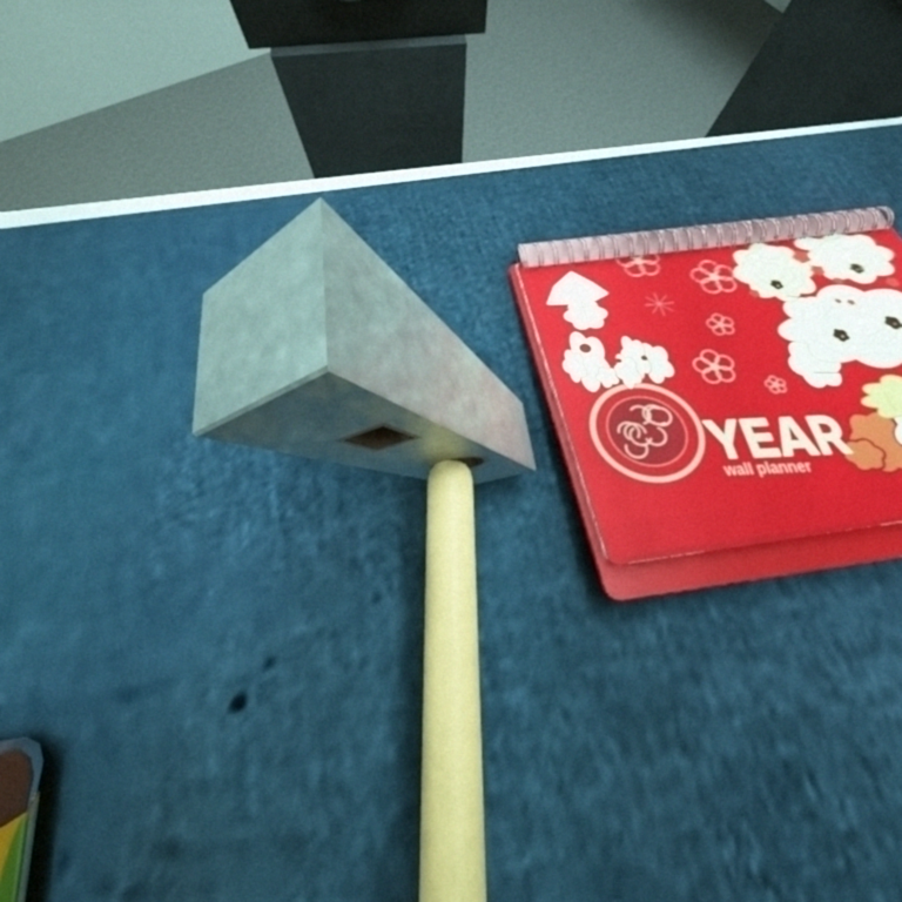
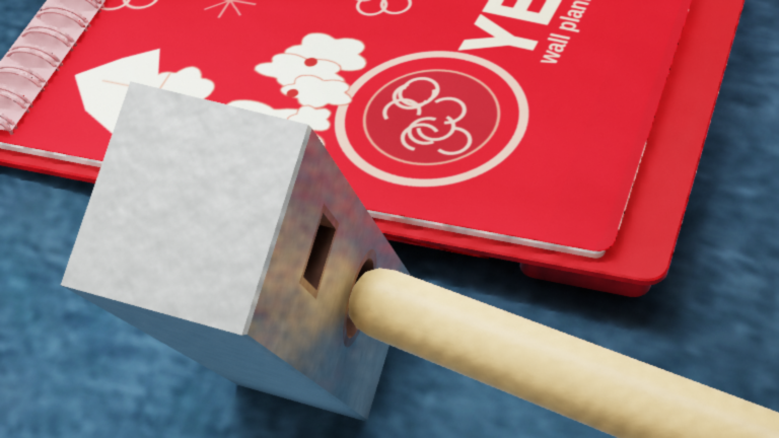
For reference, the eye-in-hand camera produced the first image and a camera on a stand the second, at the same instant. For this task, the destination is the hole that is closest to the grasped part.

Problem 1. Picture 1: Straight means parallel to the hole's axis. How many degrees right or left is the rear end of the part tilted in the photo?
7° left.
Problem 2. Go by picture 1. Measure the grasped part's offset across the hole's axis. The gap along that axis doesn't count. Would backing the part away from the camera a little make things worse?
No
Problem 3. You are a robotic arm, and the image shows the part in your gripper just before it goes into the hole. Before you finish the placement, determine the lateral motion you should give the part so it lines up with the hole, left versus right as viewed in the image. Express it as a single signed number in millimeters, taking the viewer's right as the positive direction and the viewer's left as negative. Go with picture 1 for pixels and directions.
+3.1 mm
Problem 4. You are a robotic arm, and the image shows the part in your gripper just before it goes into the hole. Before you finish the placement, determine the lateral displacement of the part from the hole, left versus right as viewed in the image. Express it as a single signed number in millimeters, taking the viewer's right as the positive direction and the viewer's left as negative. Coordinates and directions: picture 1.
-3.1 mm
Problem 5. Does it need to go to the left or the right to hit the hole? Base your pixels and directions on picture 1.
right
